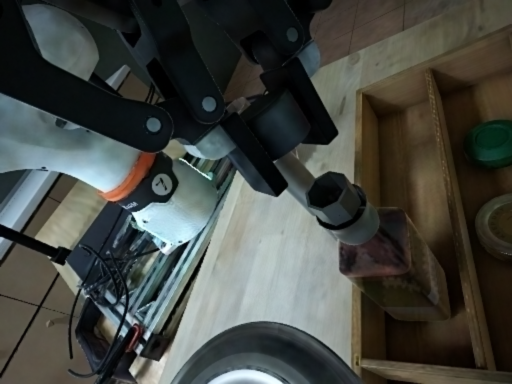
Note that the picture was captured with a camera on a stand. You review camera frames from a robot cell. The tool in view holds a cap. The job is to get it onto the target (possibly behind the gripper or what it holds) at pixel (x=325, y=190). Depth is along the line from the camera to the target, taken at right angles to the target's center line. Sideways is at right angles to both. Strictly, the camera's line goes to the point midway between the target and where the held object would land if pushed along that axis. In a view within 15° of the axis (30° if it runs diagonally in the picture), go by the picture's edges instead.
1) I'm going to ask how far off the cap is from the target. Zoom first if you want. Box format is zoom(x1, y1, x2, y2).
zoom(200, 70, 380, 250)
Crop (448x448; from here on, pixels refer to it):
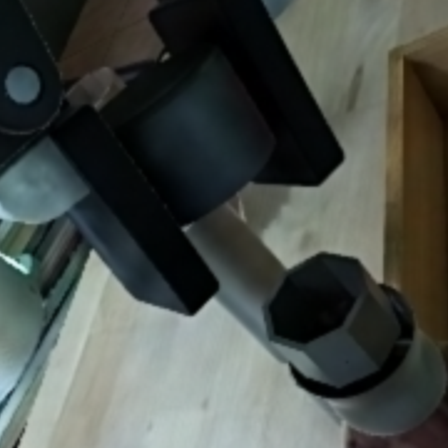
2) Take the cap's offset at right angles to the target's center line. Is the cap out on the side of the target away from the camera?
Yes
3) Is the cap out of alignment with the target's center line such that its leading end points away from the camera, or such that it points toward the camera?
toward
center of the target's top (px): (312, 299)
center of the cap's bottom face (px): (205, 181)
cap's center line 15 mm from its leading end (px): (154, 109)
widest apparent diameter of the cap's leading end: 161 px
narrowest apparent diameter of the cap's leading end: 52 px
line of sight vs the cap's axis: 71.2°
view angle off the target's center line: 44.9°
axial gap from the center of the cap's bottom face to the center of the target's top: 31.6 mm
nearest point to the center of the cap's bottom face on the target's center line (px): (220, 196)
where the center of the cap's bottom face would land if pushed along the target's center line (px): (297, 284)
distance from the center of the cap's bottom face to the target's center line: 5.9 mm
